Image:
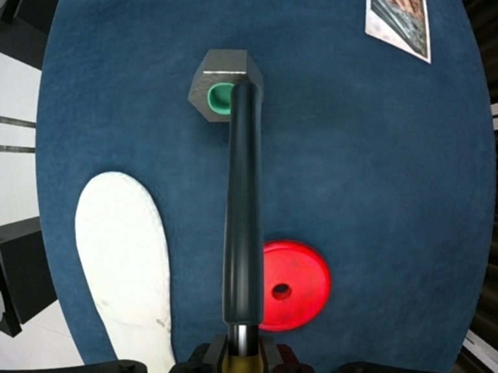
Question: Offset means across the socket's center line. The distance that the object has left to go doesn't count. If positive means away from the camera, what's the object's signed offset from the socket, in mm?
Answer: -10.1 mm

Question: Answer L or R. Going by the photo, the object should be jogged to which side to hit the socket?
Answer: L

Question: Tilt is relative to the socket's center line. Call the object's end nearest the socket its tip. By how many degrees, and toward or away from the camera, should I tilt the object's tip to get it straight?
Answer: 2 degrees, away from the camera.
